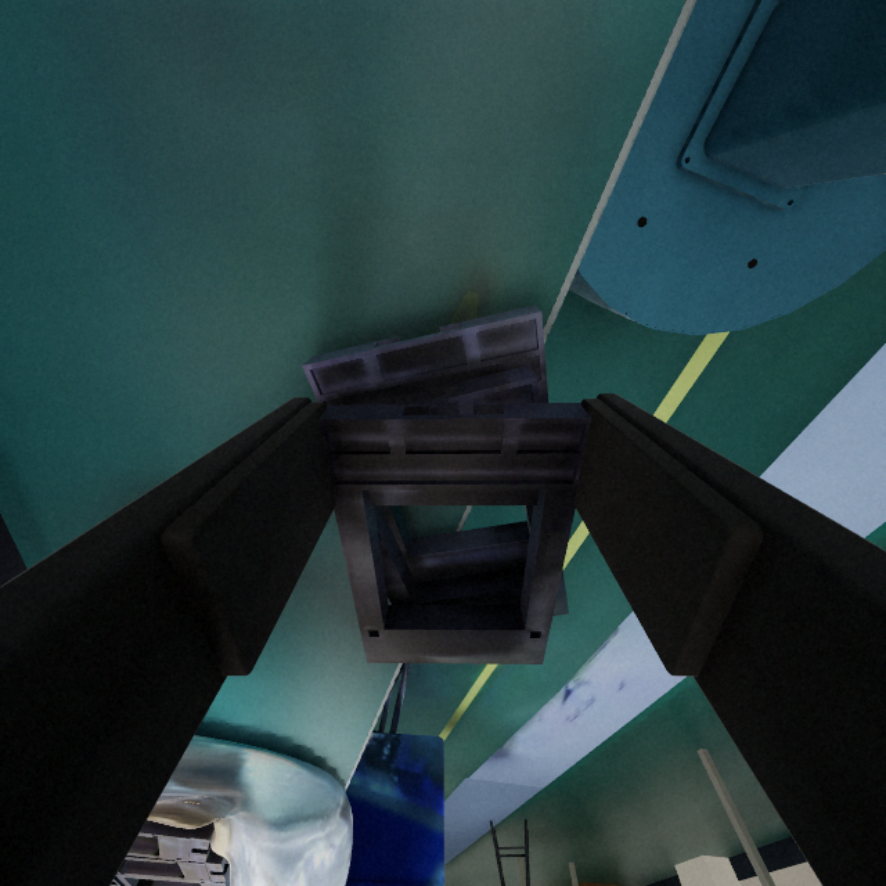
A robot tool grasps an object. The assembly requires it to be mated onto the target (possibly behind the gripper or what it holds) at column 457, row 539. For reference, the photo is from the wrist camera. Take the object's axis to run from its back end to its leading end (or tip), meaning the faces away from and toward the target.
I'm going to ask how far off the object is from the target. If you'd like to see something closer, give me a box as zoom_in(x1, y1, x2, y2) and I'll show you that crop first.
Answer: zoom_in(260, 280, 710, 730)
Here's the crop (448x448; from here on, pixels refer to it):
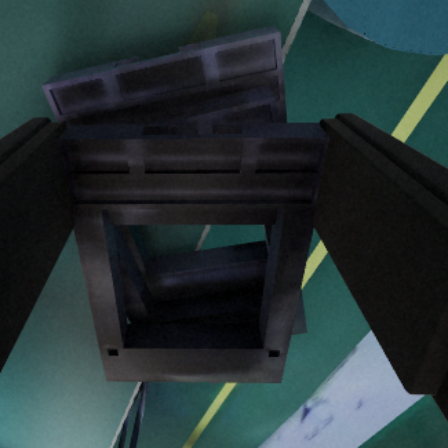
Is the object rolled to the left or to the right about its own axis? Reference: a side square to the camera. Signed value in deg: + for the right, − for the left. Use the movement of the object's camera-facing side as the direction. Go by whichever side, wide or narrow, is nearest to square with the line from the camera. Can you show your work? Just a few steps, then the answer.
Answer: Across its leading end, its midline runs from (93, 265) to (292, 265)
Square to the camera, that would run from (93, 265) to (292, 264)
So it's rolled about 0°
Answer: 0
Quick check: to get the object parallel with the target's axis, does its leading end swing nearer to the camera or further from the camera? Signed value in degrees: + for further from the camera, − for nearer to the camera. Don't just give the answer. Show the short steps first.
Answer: If it were straight, the object would be seen about 47° from end-on
It's seen about 45° from end-on
Its back end leans 47 - 45 = 2° nearer to the camera, so its leading end points further from the camera
Answer: -2
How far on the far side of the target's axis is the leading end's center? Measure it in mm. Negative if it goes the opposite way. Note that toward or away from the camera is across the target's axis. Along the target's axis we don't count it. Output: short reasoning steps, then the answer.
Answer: Leading end at (192, 265), target at (195, 258)
Gap along the axis ≈ 1.9 mm
Pushed straight on, it lands at (192, 259)
Its miss has a component of 0.8 px further from the camera
Scale that way ≈ 2.68 px/mm
Offset = 0.8 / 2.68 = 0.3 mm
Answer: 0.3
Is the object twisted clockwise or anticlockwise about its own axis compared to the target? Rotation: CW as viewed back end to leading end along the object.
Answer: Clockwise
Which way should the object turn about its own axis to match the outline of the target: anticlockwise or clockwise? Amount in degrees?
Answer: Anticlockwise, 14 degrees
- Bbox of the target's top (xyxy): [36, 95, 308, 356]
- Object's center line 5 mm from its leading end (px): (192, 279)
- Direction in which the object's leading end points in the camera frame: [0.02, -0.48, 0.88]
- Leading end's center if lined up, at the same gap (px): (196, 264)
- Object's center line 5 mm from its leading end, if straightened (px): (192, 280)
